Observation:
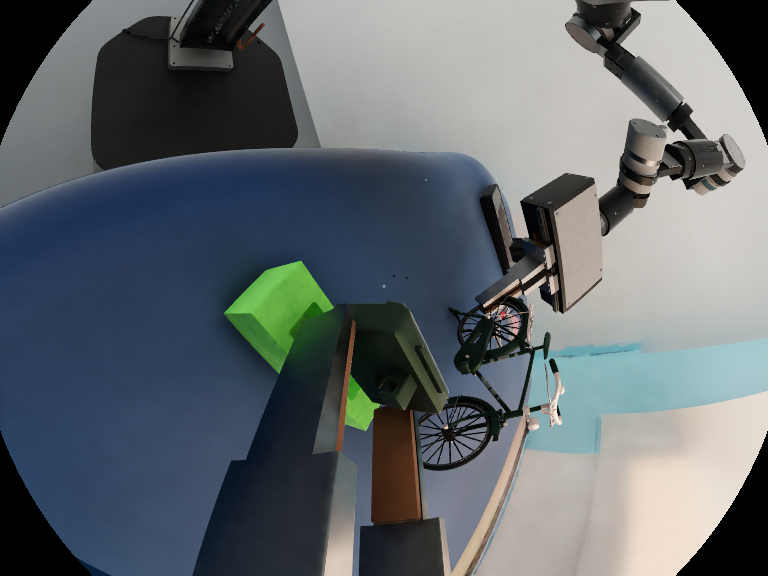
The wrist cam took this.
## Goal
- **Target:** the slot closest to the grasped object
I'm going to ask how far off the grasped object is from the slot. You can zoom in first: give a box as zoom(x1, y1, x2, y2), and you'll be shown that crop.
zoom(210, 230, 470, 490)
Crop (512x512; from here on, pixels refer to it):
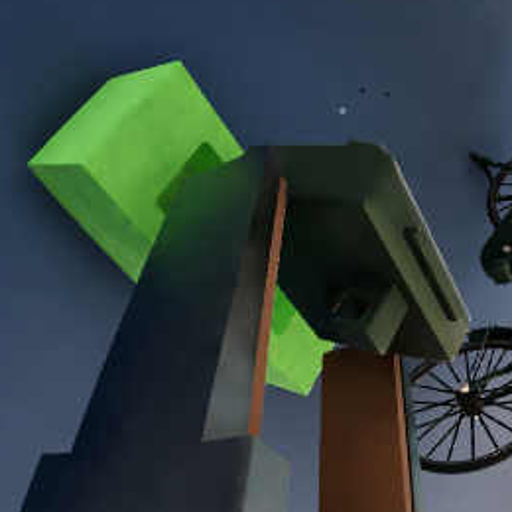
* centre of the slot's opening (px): (244, 246)
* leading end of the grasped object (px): (286, 250)
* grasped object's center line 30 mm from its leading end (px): (425, 263)
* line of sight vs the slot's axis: 42°
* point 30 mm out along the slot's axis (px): (357, 260)
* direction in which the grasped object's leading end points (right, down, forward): [-0.79, 0.08, 0.61]
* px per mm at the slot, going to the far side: 3.5
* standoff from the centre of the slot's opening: 15.5 mm
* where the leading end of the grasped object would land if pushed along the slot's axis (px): (233, 243)
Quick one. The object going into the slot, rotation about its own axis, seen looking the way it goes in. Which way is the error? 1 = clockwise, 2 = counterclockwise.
1
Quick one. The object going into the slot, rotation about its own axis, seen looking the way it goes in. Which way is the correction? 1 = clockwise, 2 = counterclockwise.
2
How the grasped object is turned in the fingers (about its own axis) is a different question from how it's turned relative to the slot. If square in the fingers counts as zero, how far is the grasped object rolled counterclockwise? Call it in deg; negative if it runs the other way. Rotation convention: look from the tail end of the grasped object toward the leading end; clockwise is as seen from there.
-2
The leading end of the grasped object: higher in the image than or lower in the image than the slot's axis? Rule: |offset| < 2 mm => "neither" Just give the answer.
neither
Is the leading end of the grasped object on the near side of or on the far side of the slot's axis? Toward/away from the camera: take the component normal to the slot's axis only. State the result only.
near side
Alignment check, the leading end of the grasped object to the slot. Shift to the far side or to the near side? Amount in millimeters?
far side, 3.0 mm
